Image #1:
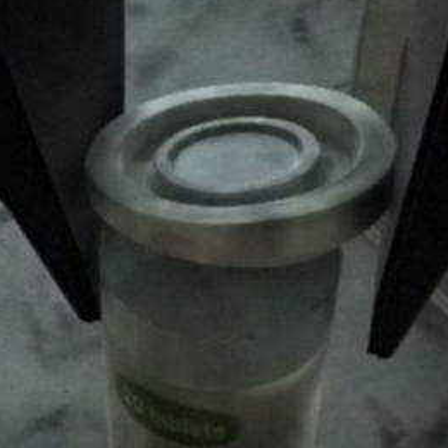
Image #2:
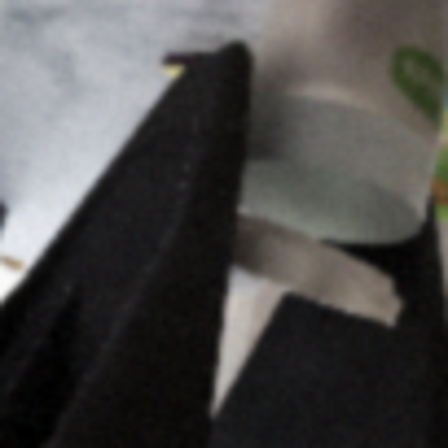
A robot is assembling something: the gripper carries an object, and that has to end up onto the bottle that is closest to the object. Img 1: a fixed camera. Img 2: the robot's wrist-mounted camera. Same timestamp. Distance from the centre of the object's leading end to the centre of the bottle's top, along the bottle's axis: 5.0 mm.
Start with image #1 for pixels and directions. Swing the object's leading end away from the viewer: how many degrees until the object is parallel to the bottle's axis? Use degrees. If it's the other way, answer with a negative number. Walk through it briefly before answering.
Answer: If it were straight, the object would be seen about 45° from end-on
It's seen about 58° from end-on
Its rear end leans 58 - 45 = 13° away from the viewer, so its leading end points toward the viewer
So: 13
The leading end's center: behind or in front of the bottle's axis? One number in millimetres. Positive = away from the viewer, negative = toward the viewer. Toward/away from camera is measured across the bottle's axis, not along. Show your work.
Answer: Image #1: leading end at (238, 196), bottle at (219, 247)
Image #2: leading end at (284, 238), bottle at (318, 206)
Let g be the gap along the axis, d the offset away from image #1's camera, and s the offset to the right in image #1
s ≈ 1.8 mm
In image #1 it looks 5.9 mm out along the axis: 0.68 g + 0.73 d - 0.01 s = 5.9
In image #2 it looks 5.3 mm out along the axis: 0.94 g + 0.28 d - 0.2 s = 5.3
Solving: g = 5.0 mm, d = 3.5 mm
So: 3.5
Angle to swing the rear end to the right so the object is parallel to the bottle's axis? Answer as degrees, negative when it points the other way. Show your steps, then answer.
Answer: Leading end at (238, 196)
10 mm back along its center line: (241, 119)
If it were straight, that would be at (242, 131)
The difference has a component of 2.1 px to the left
At about 9.27 px/mm, that's 2.1 / 9.27 = 0.2 mm
Its rear end leans asin(0.2 / 10) = 1° that way, so its leading end points to the right
So: 1
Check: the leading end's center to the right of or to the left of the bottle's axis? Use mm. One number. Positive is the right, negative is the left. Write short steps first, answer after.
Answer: Leading end at (238, 196), bottle at (219, 247)
Gap along the axis ≈ 5.0 mm
Pushed straight on, it lands at (236, 227)
Its miss has a component of 15.4 px to the right
Scale that way ≈ 8.64 px/mm
Offset = 15.4 / 8.64 = 1.8 mm
So: 1.8
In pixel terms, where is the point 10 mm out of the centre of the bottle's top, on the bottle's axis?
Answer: (222, 185)
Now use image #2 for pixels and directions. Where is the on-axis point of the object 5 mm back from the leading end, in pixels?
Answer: (271, 273)
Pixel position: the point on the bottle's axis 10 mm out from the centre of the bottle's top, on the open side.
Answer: (301, 275)
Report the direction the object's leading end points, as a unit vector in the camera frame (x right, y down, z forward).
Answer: [0.35, -0.89, 0.29]
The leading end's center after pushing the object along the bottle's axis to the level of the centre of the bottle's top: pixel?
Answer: (293, 204)
